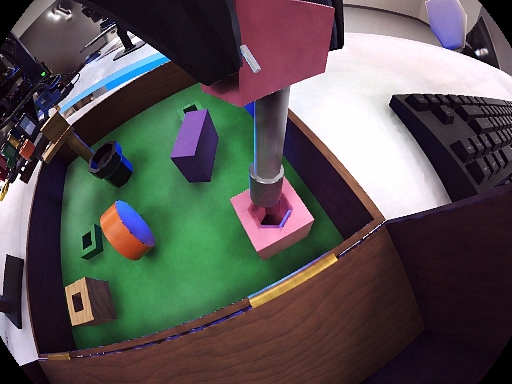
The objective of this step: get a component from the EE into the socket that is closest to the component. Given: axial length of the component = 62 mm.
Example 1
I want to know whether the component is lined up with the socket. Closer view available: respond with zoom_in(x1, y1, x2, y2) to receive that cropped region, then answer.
zoom_in(170, 80, 350, 260)
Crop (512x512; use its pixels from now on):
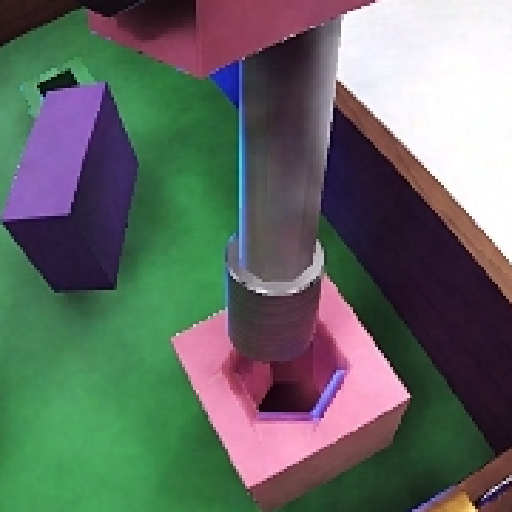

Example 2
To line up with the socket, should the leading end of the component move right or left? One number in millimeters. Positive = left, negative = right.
-1.1

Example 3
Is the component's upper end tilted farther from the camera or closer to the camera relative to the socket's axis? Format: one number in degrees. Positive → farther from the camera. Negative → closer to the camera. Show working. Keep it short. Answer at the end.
If it were straight, the component would be seen about 27° from end-on
It's seen about 36° from end-on
Its upper end leans 36 - 27 = 9° farther from the camera, so its bottom points closer to the camera
Answer: +9

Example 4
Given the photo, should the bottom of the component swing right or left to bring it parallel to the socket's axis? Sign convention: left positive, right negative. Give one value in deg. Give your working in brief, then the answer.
Bottom at [270, 328]
30 mm back along its center line: [282, 135]
If it were straight, that would be at [241, 173]
The difference has a component of 49.1 px right
At about 11.22 px/mm, that's 49.1 / 11.22 = 4.4 mm
Its upper end leans asin(4.4 / 30) = 8° that way, so its bottom points left
Answer: -8

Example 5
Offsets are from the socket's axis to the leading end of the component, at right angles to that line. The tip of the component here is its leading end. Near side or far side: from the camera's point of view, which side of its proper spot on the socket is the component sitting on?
Far side

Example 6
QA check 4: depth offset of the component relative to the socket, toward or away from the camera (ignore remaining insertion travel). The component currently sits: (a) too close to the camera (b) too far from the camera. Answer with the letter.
b

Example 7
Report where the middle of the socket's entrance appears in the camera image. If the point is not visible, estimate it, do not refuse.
[285, 366]

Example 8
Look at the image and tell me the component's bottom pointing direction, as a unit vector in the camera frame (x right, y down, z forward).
[0.00, 0.60, 0.80]

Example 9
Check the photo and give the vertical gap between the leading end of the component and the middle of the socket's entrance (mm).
8.8 mm

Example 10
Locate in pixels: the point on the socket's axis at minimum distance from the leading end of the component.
[281, 340]

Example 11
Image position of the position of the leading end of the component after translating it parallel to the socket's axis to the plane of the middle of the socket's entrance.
[275, 355]
